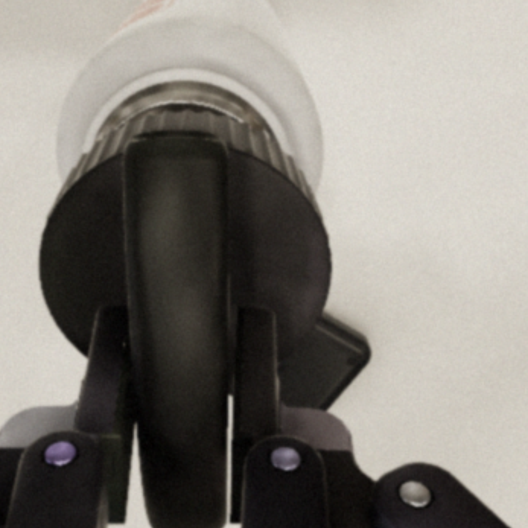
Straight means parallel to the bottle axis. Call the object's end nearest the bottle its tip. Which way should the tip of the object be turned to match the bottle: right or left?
Right
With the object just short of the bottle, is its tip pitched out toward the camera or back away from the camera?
Out toward the camera
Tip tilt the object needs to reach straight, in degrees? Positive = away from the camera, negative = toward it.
+4.0°
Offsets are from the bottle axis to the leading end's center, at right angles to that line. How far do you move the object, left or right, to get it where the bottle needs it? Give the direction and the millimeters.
2.8 mm left
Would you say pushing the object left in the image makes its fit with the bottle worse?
No
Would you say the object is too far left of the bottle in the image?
No
